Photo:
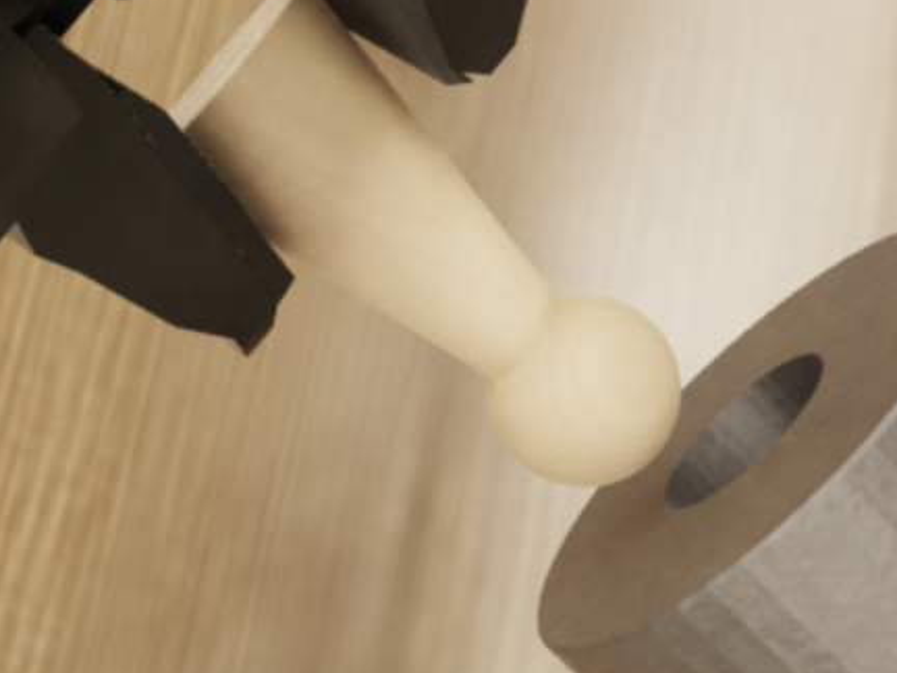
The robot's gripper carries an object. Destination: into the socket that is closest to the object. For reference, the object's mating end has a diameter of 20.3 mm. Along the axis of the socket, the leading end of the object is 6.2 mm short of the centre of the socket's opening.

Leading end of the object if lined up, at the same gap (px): (702, 391)
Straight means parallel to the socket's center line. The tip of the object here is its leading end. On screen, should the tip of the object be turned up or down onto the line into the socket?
down
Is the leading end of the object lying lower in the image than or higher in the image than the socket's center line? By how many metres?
Lower, 0.008 m
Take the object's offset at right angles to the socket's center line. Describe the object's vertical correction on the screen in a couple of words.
Move it up
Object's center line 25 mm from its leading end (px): (481, 300)
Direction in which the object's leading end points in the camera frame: [0.74, 0.61, 0.29]
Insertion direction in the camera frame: [0.71, 0.67, 0.19]
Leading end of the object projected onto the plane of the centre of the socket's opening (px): (691, 490)
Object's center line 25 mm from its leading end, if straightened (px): (486, 288)
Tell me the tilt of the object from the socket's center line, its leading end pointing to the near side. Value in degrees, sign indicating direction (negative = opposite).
-6
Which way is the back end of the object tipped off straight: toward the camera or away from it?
The back end is tipped toward the camera.
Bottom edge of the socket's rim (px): (666, 505)
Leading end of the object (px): (651, 450)
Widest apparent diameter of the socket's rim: 213 px
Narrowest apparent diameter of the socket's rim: 60 px
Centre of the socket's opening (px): (742, 430)
